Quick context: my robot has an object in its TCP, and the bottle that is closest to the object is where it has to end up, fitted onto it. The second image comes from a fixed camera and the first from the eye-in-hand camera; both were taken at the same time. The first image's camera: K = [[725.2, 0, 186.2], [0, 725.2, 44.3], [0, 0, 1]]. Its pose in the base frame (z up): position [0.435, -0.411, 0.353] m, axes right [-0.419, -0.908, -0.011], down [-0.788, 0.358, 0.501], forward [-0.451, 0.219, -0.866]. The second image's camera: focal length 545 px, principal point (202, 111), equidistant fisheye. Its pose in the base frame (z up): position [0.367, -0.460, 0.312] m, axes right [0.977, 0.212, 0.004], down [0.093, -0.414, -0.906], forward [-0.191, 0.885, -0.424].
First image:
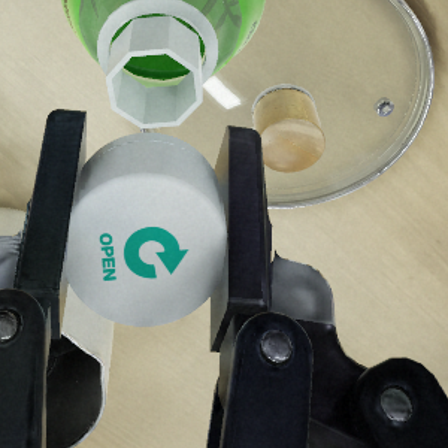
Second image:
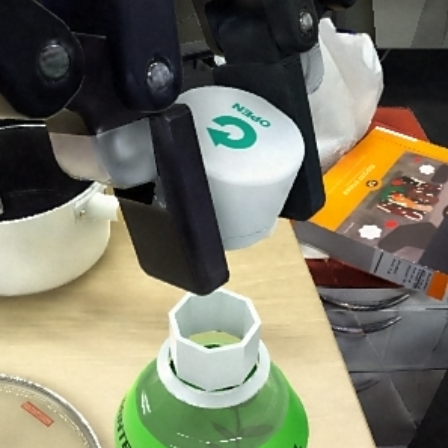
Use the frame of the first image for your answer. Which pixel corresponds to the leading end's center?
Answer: (147, 201)
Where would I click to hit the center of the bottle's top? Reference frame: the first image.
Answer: (154, 90)
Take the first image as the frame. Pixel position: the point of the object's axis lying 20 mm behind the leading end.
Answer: (145, 251)
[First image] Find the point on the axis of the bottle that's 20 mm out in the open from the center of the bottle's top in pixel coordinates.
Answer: (150, 140)
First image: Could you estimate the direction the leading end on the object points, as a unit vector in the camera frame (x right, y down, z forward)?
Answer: [-0.04, -0.22, 0.97]
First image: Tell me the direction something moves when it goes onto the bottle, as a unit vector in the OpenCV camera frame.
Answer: [0.01, -0.50, 0.87]
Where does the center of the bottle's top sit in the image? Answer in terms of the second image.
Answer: (214, 318)
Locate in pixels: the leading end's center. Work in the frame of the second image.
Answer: (213, 198)
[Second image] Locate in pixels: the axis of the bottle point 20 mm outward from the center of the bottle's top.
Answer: (215, 262)
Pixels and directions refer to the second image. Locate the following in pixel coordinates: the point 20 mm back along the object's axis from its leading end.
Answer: (235, 131)
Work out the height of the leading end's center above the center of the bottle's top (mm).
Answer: 39.1 mm
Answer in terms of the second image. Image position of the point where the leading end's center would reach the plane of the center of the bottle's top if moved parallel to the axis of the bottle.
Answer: (210, 318)
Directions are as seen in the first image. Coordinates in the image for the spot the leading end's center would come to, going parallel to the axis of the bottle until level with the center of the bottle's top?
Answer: (156, 93)
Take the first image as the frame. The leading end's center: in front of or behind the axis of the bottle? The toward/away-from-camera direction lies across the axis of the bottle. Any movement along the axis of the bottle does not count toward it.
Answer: Behind
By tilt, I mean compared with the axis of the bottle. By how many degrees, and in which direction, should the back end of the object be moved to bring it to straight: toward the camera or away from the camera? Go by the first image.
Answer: 17°, away from the camera
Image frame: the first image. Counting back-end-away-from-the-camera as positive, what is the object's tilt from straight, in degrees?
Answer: -17 degrees
